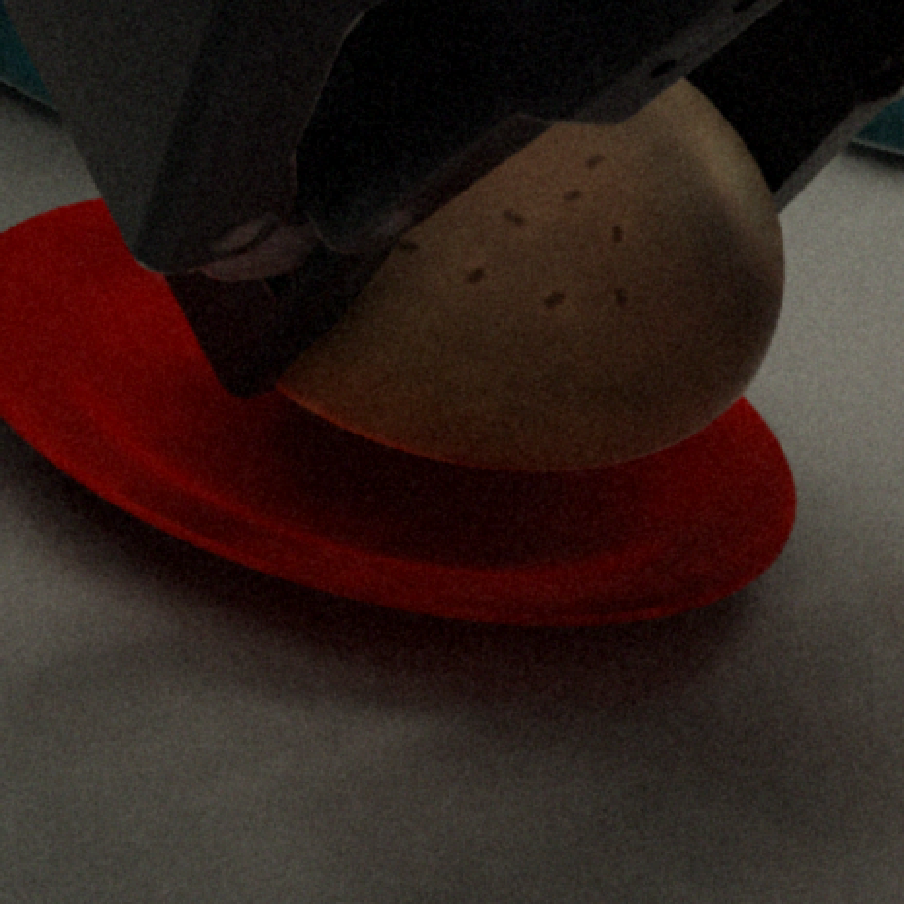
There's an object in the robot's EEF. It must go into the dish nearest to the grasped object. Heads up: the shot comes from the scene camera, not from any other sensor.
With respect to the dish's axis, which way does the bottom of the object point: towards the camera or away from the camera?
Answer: Away
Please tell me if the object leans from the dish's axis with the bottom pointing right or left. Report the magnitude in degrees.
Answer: Right, 0.5 degrees
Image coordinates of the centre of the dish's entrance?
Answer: [410, 383]
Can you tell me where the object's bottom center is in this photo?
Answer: [477, 269]
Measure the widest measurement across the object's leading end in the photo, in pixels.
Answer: 585 px
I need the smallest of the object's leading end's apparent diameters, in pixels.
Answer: 372 px
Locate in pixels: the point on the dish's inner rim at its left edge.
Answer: [43, 281]
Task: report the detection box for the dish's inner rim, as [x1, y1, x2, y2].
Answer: [32, 222, 753, 585]
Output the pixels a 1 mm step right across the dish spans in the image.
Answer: 8.6
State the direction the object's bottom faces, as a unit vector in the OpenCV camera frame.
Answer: [-0.29, 0.67, 0.69]
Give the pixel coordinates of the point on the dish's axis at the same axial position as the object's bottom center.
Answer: [444, 258]
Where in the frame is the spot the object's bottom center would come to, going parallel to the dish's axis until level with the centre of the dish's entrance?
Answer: [442, 393]
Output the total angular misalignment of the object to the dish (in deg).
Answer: 18.4 degrees
